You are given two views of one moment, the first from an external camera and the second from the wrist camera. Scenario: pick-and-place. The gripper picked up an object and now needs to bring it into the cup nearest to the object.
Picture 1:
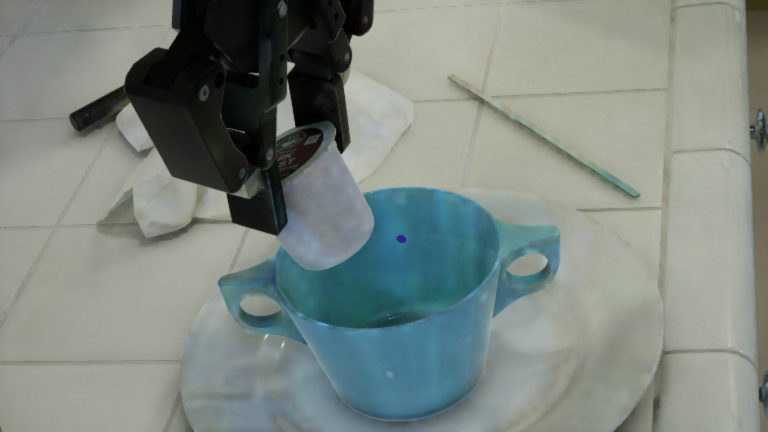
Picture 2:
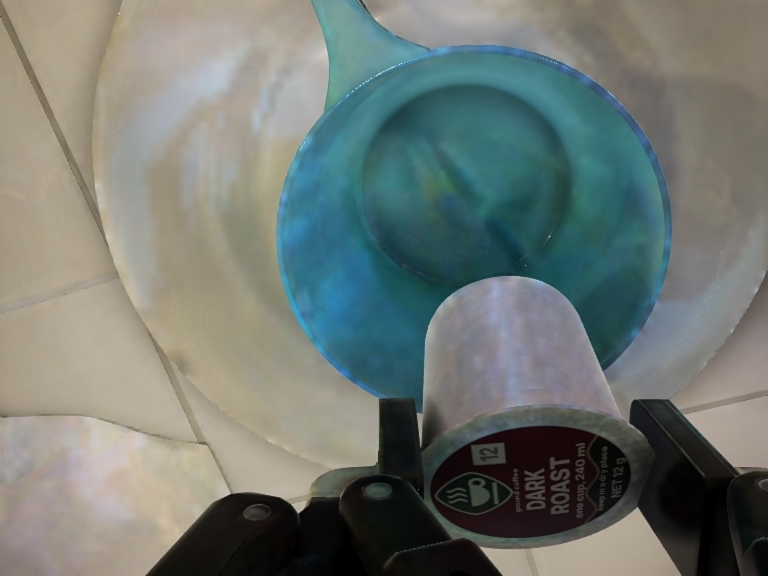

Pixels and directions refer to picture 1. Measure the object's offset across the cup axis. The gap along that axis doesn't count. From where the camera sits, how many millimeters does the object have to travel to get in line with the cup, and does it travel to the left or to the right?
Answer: 18.3 mm, to the right

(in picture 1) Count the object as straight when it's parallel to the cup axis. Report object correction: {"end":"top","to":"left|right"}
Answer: {"end":"top","to":"right"}

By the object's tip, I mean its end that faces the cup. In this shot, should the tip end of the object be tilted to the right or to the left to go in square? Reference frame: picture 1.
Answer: It should be tilted to the left.

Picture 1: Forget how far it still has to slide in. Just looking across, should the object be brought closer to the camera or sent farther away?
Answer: closer

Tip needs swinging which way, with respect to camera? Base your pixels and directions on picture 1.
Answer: Away from the camera.

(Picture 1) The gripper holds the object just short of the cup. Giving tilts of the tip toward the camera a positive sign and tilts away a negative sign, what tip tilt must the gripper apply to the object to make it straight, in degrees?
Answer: -9°

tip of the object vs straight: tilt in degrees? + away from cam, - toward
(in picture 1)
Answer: -9°
